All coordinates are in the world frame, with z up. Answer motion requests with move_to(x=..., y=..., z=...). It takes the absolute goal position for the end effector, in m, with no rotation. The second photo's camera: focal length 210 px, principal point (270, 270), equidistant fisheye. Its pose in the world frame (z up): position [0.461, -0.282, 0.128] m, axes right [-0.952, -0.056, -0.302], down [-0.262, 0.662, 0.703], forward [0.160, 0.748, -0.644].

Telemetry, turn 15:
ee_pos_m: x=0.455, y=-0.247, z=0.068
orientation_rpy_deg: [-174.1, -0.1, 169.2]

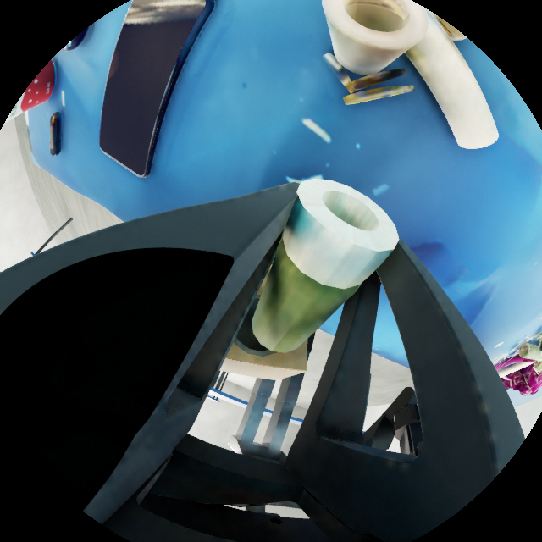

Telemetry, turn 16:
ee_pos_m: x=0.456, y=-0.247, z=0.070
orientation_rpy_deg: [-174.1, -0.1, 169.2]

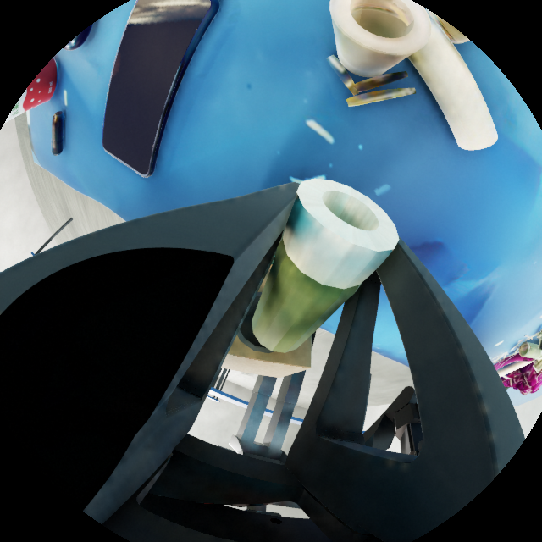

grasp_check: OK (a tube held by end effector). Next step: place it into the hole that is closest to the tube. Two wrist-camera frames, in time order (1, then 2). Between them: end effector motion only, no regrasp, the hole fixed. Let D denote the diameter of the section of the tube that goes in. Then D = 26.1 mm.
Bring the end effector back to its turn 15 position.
move_to(x=0.455, y=-0.247, z=0.068)
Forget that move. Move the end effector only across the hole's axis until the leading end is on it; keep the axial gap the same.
move_to(x=0.462, y=-0.249, z=0.067)
